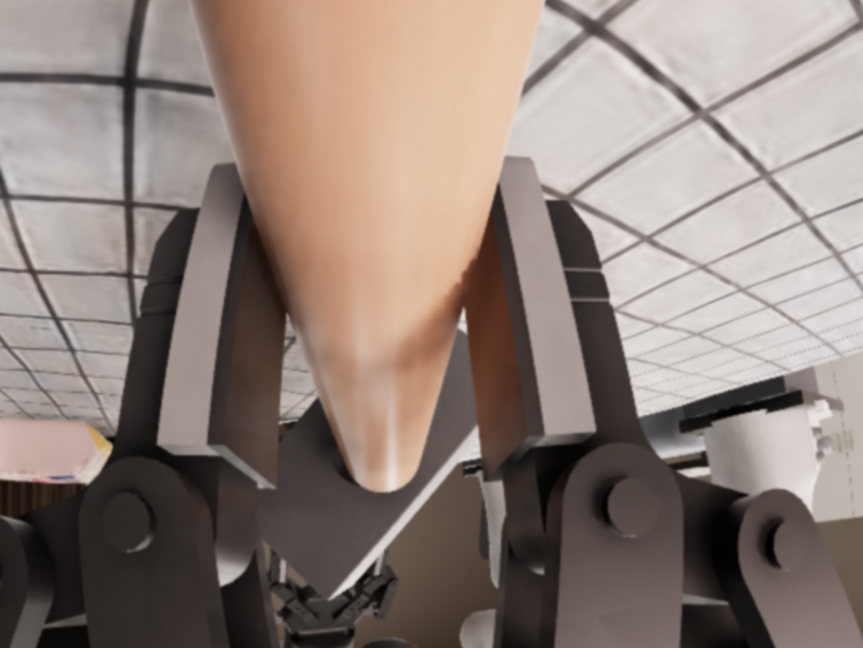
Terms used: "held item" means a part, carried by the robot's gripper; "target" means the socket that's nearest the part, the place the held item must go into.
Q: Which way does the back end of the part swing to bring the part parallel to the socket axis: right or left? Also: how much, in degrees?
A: 9 degrees left

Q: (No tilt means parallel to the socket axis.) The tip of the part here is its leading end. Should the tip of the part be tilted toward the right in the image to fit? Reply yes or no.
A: yes

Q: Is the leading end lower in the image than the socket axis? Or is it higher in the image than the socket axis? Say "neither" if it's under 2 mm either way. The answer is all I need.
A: lower

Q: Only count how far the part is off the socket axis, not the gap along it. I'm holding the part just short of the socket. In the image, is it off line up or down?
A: down

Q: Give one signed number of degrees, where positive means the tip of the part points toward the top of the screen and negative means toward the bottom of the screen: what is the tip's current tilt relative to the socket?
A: -6

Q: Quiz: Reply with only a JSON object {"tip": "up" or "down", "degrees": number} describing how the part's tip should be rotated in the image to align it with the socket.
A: {"tip": "up", "degrees": 6}
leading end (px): (382, 455)
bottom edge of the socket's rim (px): (367, 487)
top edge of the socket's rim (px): (368, 404)
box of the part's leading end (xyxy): [345, 420, 419, 492]
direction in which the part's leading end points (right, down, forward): [-0.05, 0.33, 0.94]
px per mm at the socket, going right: 2.7
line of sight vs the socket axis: 14 degrees
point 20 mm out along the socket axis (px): (355, 437)

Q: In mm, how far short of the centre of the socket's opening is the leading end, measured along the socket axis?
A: Hard to tell from nearly end-on: roughly 0 to 7 mm. A look from the side would settle it.
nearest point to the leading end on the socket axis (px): (366, 444)
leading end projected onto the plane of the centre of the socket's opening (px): (384, 456)
